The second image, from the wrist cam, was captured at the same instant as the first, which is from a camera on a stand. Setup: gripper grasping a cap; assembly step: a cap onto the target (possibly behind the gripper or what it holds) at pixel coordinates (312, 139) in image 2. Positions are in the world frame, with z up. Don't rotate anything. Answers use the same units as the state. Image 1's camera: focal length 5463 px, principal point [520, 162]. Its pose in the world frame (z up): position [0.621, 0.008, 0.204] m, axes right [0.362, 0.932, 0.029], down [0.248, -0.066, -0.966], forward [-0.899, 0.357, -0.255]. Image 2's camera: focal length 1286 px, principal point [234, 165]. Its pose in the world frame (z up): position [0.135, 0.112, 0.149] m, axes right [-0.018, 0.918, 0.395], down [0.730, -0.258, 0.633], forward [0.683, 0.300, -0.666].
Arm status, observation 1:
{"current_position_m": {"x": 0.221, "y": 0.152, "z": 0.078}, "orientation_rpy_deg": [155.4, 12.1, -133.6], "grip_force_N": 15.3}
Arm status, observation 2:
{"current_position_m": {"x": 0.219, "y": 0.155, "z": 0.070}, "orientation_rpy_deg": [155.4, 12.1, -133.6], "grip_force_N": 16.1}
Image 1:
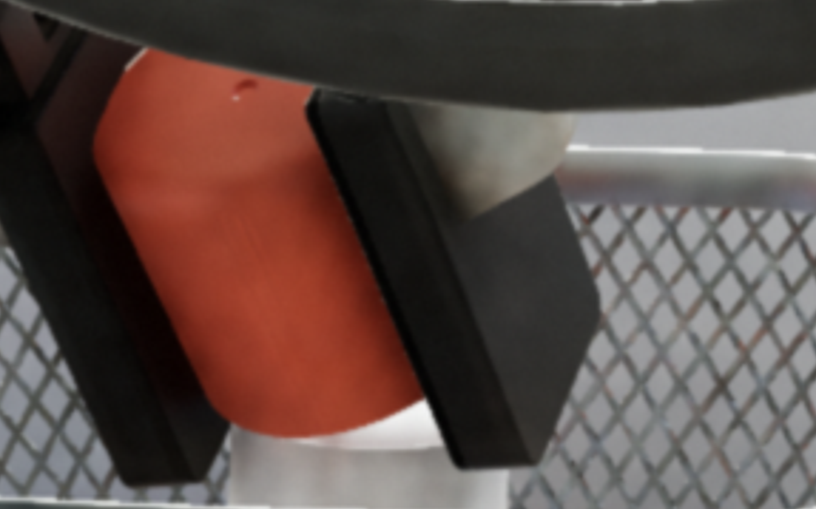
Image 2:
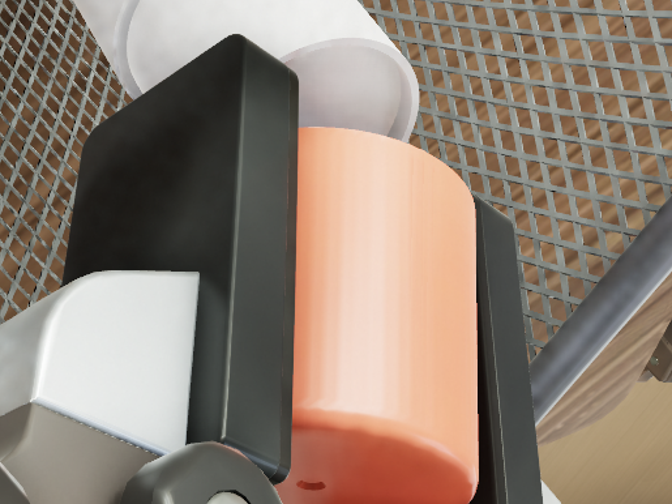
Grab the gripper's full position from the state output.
{"x": 0.219, "y": 0.155, "z": 0.070}
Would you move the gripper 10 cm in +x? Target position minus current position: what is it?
{"x": 0.100, "y": 0.000, "z": 0.000}
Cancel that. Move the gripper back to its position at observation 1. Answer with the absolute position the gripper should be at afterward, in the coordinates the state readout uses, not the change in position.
{"x": 0.221, "y": 0.152, "z": 0.078}
